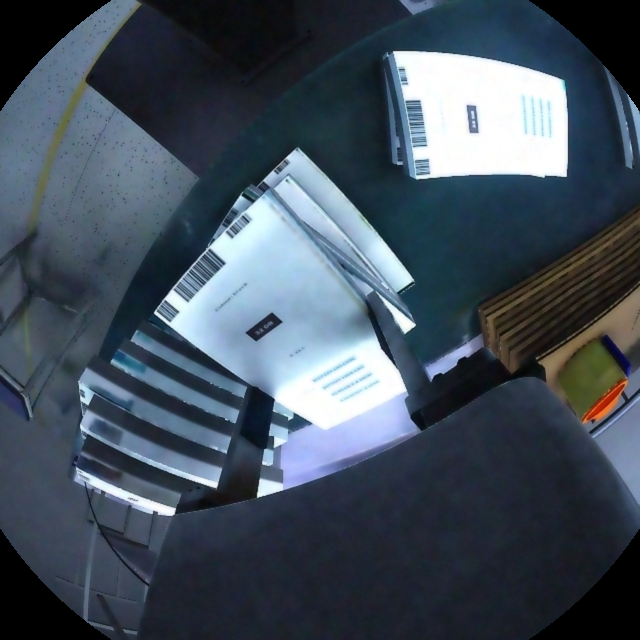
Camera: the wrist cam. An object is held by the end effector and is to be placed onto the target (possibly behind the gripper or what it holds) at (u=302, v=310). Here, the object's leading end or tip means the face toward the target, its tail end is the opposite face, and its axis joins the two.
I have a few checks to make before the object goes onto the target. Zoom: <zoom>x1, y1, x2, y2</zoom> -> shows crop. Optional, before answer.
<zoom>100, 80, 450, 430</zoom>
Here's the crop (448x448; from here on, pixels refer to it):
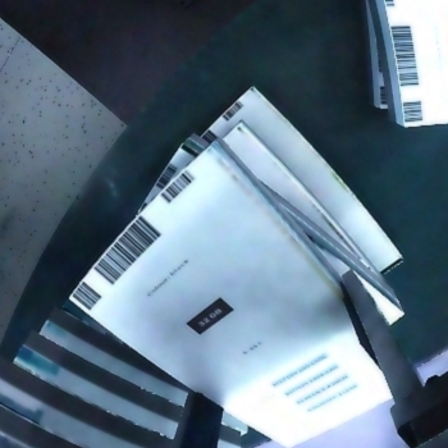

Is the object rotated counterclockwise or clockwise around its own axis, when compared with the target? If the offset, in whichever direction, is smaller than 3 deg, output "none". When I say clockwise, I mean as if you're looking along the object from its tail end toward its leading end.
clockwise

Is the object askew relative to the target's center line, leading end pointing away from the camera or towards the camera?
away

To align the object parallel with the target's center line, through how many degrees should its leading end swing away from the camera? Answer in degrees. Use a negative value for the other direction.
-3

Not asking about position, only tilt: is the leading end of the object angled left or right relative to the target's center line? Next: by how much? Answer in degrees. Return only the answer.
1 deg left

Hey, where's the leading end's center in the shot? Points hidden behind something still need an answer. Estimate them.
(260, 317)

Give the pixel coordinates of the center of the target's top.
(259, 295)

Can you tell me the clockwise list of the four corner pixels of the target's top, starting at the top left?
(182, 141), (405, 313), (306, 387), (101, 277)

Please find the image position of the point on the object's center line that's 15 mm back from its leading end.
(261, 337)

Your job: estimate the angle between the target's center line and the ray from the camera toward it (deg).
38

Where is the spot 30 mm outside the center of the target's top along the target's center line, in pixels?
(258, 334)

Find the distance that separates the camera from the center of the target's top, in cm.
18.1 cm

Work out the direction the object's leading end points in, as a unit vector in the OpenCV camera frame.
[-0.06, -0.59, 0.80]

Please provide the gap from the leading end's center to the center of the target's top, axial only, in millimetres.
18.1

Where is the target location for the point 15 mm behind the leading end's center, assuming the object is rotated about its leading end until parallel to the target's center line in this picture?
(260, 339)

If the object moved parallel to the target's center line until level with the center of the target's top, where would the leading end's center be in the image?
(260, 295)
